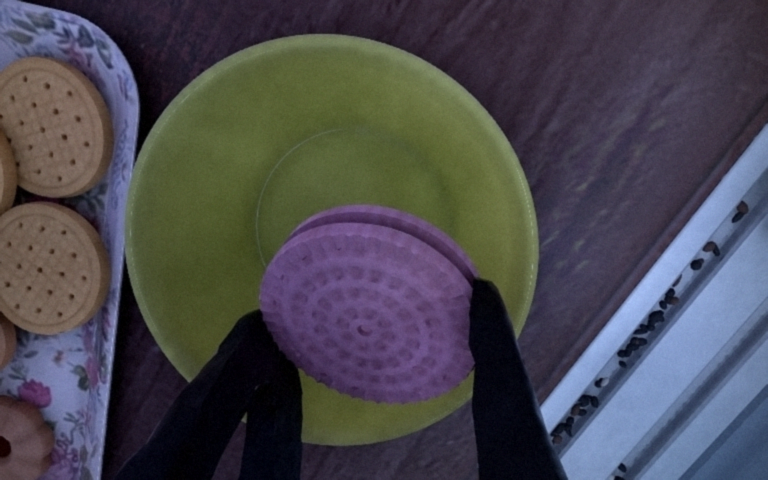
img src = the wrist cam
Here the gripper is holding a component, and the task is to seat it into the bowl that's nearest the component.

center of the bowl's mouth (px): (321, 258)
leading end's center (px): (378, 294)
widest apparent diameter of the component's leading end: 212 px
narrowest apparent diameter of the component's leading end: 157 px
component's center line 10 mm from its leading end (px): (366, 325)
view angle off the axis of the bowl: 19 degrees
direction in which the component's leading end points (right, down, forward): [0.23, -0.55, 0.80]
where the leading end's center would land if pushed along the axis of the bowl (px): (388, 267)
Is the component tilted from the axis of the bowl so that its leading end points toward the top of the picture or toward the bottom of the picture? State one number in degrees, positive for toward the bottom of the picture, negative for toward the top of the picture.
-22
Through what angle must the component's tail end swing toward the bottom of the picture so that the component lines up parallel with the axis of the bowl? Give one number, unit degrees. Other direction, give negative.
-22
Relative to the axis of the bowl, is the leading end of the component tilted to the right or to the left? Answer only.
right
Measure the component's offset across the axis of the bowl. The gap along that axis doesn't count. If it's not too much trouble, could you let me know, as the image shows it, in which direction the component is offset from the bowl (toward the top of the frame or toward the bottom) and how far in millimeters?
Toward the bottom of the frame, 1.8 mm
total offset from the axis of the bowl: 18.6 mm
